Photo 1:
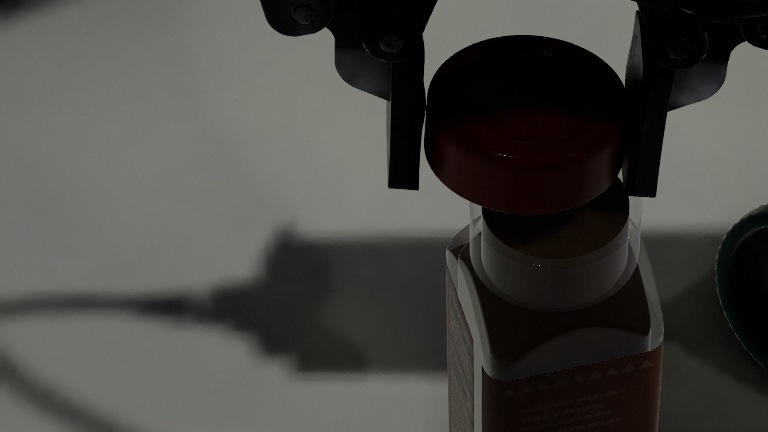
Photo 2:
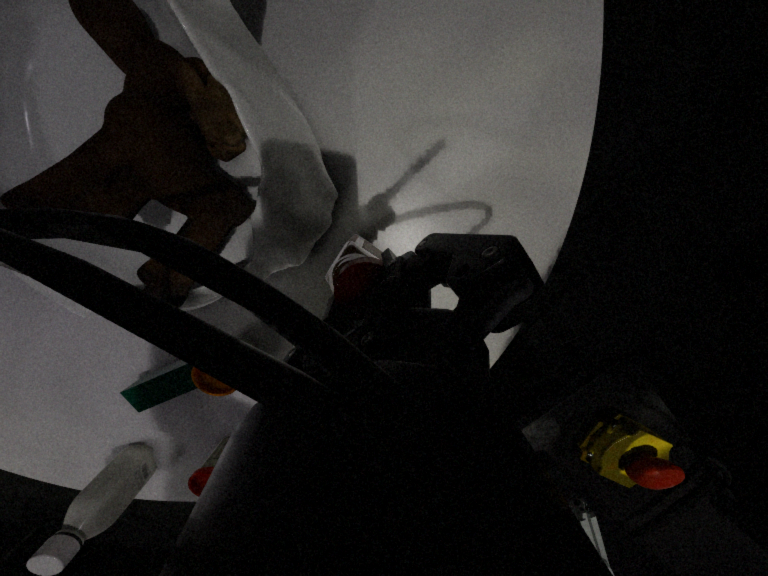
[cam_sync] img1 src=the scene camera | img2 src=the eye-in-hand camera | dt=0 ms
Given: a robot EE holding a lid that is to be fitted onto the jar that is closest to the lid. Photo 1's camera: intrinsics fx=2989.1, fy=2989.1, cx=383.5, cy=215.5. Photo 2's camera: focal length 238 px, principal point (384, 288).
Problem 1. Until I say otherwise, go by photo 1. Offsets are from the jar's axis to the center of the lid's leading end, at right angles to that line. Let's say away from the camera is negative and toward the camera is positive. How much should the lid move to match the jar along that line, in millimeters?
+6.9 mm
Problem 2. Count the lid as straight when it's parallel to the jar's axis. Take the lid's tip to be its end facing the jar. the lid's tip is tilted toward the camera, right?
yes
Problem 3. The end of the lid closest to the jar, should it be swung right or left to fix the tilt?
It should be swung right.
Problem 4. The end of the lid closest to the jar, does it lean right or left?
It leans left.
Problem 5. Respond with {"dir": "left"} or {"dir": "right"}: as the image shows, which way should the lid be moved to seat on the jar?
{"dir": "right"}
